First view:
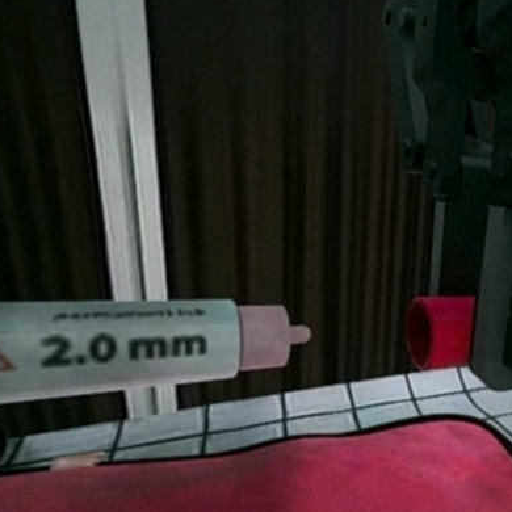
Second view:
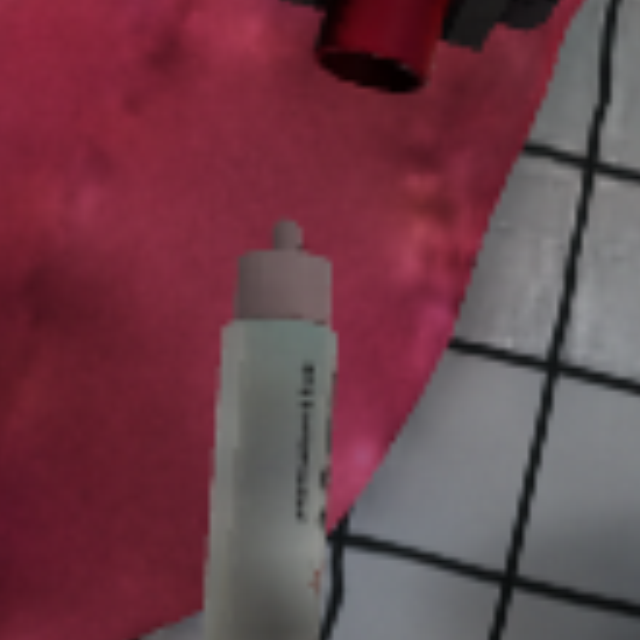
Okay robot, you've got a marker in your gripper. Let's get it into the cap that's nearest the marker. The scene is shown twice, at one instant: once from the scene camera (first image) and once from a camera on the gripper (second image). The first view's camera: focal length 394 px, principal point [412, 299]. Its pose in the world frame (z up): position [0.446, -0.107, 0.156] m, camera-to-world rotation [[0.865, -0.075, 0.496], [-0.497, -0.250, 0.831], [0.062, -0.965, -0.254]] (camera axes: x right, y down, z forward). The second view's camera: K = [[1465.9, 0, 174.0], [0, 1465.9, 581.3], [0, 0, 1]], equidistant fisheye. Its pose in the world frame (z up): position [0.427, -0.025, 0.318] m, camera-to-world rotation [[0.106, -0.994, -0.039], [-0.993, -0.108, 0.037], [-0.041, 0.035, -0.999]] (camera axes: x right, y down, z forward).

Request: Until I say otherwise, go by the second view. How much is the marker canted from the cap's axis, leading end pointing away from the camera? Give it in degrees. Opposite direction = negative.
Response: 5
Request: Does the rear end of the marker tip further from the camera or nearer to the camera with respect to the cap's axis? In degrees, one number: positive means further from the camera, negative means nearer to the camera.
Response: -5
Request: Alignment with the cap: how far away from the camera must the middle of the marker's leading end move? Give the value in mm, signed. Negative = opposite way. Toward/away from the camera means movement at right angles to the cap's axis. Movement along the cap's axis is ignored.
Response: -0.2
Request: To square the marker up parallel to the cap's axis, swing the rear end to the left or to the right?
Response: Left
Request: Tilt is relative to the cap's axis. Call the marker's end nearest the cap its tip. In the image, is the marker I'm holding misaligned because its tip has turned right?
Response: No
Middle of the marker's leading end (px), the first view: [310, 333]
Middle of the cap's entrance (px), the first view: [418, 334]
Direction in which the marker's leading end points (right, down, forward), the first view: [0.84, -0.01, 0.54]
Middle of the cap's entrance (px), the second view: [369, 71]
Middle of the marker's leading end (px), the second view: [287, 219]
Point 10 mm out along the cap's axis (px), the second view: [352, 139]
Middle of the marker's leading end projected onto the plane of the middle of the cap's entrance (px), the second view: [328, 61]
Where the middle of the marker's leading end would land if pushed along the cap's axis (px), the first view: [409, 326]
